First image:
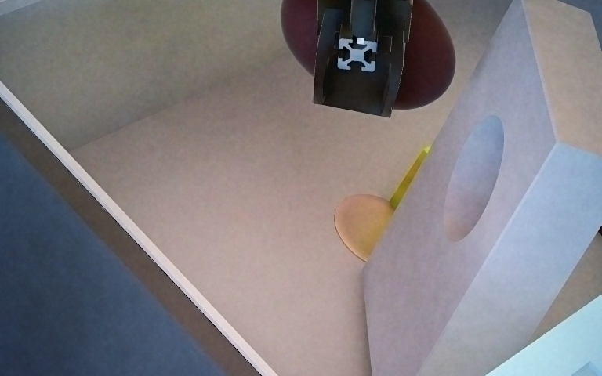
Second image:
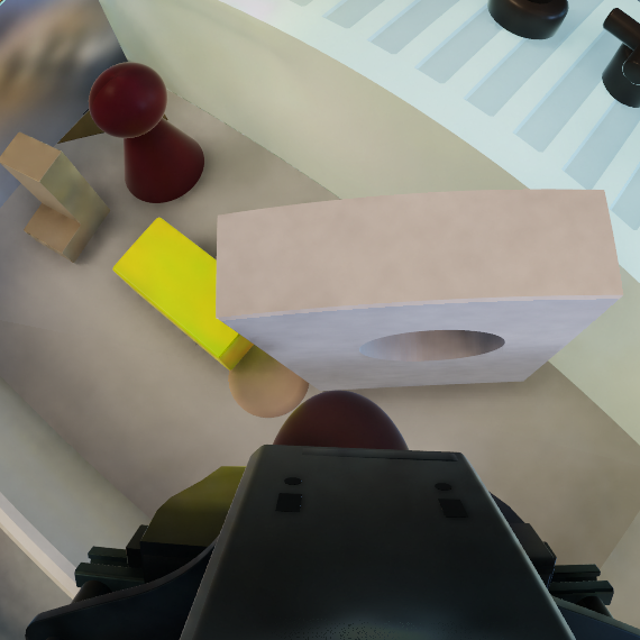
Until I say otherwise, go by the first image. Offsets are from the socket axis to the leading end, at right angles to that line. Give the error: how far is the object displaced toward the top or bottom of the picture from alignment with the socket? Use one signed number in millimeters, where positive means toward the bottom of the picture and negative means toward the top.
-23.8 mm
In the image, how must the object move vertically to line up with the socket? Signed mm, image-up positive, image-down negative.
-23.8 mm
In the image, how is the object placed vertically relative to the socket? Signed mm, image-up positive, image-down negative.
+23.8 mm
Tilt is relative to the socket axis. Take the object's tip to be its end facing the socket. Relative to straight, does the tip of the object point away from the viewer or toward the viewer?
away
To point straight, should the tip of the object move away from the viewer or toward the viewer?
toward
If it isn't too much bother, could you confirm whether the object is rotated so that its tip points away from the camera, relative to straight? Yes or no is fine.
Yes
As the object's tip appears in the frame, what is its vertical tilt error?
Tip tilted down
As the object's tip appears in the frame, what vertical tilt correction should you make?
Tip tilted up
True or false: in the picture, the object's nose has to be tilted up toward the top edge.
True
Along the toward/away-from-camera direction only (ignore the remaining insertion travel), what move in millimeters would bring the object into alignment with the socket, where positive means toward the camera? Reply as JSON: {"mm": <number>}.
{"mm": 15.0}
